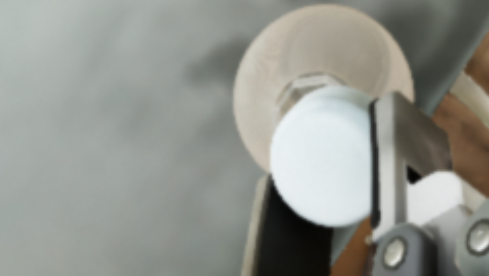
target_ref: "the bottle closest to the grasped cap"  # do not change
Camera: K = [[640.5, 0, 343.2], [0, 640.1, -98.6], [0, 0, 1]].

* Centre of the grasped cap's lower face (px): (340, 145)
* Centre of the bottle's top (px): (315, 124)
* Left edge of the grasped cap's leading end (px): (282, 141)
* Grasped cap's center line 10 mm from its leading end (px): (332, 159)
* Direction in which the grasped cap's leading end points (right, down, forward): [0.18, 0.04, 0.98]
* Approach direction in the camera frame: [0.02, 0.15, 0.99]

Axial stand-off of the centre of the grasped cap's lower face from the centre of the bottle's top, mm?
Can't tell exactly from nearly end-on: roughly 7 to 27 mm. A look from the side would settle it.
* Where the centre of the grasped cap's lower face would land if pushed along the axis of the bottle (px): (341, 136)
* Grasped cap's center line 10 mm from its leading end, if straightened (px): (338, 154)

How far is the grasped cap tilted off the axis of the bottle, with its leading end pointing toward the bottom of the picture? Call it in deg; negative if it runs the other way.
-6

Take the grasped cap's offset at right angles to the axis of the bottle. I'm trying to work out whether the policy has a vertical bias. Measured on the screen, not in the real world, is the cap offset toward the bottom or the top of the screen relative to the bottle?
Bottom

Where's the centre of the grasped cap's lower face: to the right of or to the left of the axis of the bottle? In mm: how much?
Right, 7 mm

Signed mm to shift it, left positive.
7 mm

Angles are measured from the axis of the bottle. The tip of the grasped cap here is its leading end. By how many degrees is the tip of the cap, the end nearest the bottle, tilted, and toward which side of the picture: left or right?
9° to the right
